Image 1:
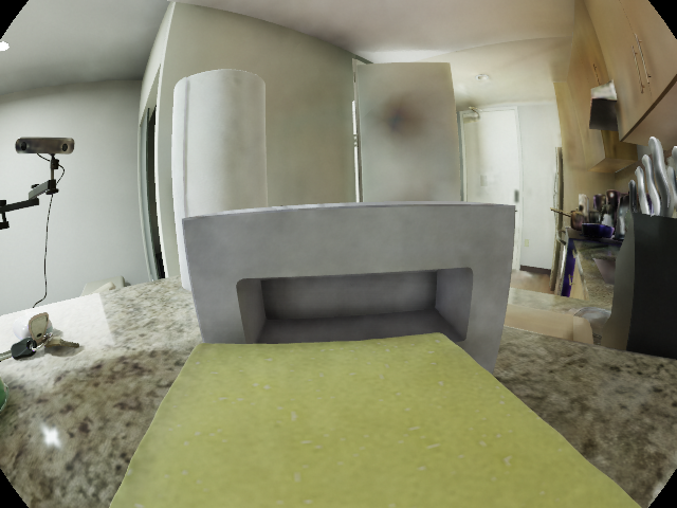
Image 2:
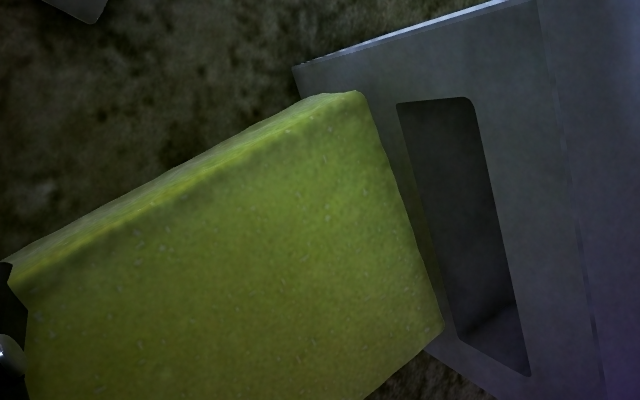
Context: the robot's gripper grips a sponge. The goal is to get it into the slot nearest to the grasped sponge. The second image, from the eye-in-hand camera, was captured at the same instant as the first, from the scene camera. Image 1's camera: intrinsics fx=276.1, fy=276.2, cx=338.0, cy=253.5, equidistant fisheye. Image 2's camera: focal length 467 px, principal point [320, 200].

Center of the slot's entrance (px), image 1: [361, 316]
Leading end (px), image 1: [323, 373]
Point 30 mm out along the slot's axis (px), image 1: [380, 375]
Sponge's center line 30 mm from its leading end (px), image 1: [343, 456]
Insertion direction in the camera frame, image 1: [-0.05, -0.20, 0.98]
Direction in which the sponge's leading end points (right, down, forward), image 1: [-0.17, -0.17, 0.97]
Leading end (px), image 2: [386, 211]
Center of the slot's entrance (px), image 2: [463, 240]
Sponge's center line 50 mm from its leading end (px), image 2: [218, 328]
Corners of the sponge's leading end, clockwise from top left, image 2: [316, 90], [365, 86], [452, 326], [400, 298]
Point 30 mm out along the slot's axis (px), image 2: [368, 296]
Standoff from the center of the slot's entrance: 13 mm
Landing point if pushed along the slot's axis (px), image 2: [424, 192]
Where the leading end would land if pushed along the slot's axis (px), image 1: [323, 349]

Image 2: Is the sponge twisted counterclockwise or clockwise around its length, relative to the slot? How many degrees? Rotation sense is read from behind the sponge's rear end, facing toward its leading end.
Clockwise, 3 degrees

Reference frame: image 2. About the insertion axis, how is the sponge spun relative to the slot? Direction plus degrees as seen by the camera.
CW 3°

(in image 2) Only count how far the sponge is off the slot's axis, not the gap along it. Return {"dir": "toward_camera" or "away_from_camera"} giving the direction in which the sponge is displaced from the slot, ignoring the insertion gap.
{"dir": "away_from_camera"}

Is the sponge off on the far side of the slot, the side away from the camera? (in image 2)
Yes

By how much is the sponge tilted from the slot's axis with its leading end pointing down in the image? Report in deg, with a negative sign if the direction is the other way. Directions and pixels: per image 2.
-7
